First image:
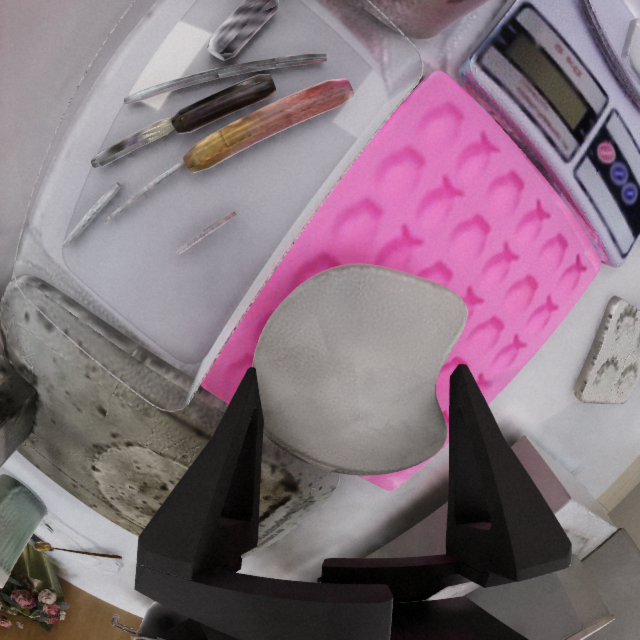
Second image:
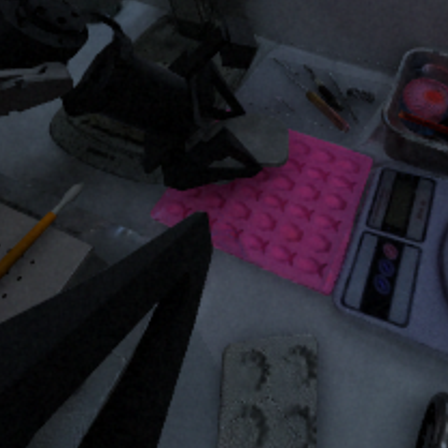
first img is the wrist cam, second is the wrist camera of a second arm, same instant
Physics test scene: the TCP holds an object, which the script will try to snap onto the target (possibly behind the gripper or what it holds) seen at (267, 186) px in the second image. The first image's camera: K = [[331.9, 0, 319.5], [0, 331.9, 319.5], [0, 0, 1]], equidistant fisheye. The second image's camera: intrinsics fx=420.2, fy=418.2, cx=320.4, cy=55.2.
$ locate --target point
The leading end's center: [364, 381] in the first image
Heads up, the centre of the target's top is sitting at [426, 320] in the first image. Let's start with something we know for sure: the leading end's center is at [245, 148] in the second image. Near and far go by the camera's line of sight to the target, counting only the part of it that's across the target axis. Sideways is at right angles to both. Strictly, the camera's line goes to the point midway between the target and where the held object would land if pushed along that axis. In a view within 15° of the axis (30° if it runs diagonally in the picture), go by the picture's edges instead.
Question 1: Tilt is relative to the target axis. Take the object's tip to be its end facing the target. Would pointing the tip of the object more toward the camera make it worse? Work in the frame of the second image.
Yes

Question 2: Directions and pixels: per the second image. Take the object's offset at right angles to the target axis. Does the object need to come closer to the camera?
Yes.

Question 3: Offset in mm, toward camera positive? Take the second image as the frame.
-34.5 mm

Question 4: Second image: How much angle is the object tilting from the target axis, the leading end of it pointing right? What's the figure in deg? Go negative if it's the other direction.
1

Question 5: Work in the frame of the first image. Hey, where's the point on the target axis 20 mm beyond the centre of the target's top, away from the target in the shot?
[442, 338]

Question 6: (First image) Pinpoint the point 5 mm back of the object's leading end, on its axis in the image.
[364, 388]

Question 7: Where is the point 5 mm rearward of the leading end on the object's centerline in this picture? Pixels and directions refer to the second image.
[244, 145]

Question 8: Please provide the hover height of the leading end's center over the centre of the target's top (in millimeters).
27.5 mm

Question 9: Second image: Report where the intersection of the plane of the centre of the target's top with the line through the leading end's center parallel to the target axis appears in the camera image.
[248, 161]

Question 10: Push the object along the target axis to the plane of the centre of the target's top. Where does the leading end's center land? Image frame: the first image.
[354, 350]
